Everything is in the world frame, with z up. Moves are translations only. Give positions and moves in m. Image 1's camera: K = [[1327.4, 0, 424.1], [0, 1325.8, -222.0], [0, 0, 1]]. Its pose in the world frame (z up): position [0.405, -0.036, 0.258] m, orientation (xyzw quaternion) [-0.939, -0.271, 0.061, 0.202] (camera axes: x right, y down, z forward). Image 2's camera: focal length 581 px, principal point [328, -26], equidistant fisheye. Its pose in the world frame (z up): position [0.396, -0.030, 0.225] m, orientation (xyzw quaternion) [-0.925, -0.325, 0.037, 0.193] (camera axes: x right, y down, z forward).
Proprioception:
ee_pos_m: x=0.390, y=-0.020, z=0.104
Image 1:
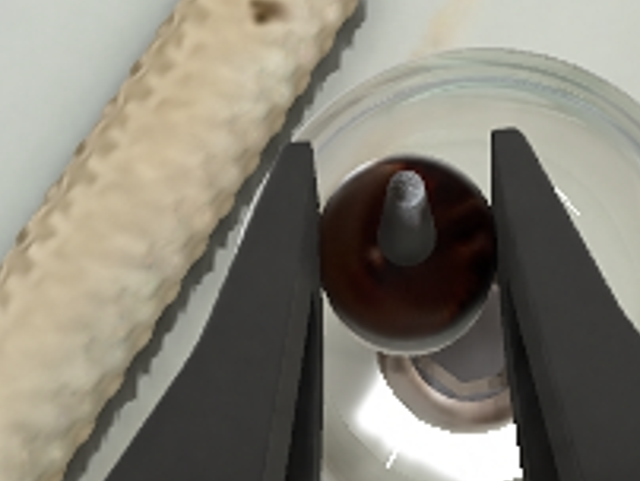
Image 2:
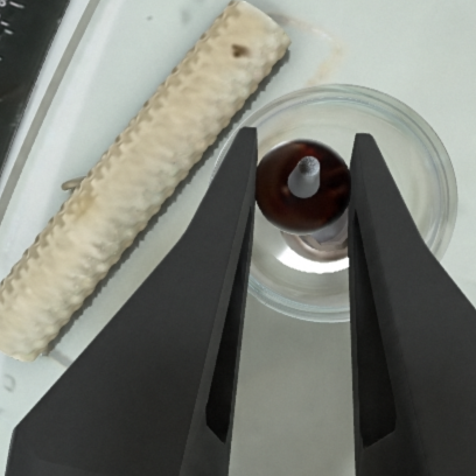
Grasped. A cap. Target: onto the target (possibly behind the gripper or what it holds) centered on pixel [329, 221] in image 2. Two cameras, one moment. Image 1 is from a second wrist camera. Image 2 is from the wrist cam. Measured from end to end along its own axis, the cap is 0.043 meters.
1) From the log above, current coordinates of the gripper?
x=0.390, y=-0.020, z=0.104
